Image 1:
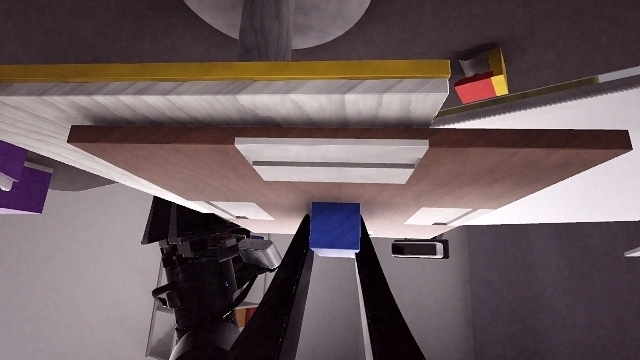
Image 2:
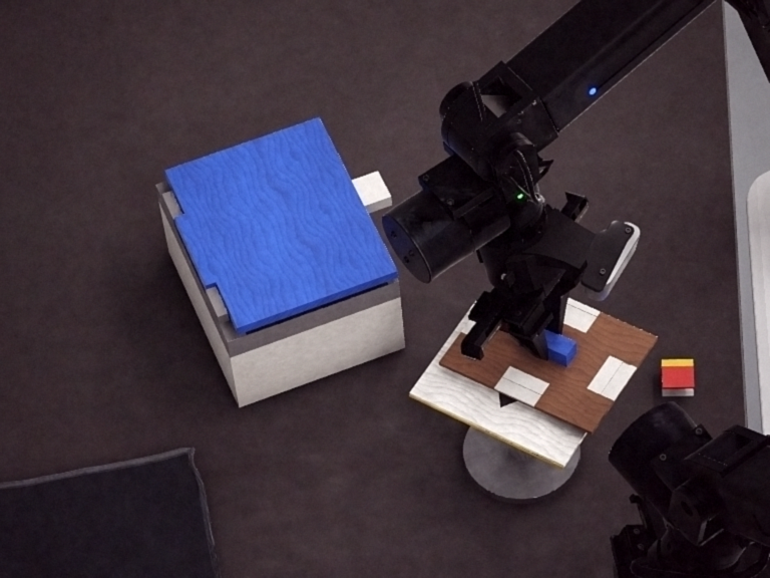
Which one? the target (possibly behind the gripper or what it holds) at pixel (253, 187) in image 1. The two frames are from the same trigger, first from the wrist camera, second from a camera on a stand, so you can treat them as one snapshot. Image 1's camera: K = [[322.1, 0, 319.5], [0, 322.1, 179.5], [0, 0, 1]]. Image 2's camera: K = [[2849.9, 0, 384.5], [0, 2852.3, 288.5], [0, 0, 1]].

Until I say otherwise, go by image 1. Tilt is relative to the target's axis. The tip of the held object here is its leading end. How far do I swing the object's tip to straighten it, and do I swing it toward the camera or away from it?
2°, toward the camera

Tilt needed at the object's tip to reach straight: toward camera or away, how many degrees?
Toward, 2°
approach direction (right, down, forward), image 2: [0.06, 0.60, 0.80]
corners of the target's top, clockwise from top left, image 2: (476, 298), (629, 367), (564, 465), (408, 392)
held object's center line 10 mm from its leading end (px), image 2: (547, 344)
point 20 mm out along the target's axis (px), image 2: (518, 365)

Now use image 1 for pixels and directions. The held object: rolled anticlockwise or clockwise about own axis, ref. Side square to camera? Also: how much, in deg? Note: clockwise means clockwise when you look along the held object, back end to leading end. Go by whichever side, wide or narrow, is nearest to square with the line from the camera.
2 degrees anticlockwise

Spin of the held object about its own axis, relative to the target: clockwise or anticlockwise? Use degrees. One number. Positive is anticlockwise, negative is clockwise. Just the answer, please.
-1

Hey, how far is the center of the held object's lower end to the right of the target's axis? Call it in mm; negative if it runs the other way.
+33

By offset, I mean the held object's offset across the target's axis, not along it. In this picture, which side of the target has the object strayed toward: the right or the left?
It has strayed toward the right.
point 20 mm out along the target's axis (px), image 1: (248, 240)
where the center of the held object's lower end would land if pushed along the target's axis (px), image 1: (337, 194)
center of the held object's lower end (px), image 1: (337, 204)

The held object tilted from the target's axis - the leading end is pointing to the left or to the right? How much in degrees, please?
0 degrees
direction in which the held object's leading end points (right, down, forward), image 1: [0.04, -0.96, 0.28]
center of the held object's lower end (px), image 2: (548, 352)
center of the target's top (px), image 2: (519, 380)

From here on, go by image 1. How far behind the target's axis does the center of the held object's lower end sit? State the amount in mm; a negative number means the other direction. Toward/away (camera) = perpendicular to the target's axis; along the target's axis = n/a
+2

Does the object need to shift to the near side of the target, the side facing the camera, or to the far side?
near
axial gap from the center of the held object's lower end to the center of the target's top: 4 mm
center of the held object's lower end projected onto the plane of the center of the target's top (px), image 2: (548, 355)

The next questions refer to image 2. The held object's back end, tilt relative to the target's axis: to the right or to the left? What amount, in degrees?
1 degree left

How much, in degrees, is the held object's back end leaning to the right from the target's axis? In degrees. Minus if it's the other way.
-1

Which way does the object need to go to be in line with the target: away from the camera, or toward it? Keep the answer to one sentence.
It needs to go toward the camera.

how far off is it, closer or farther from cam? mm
farther, 23 mm
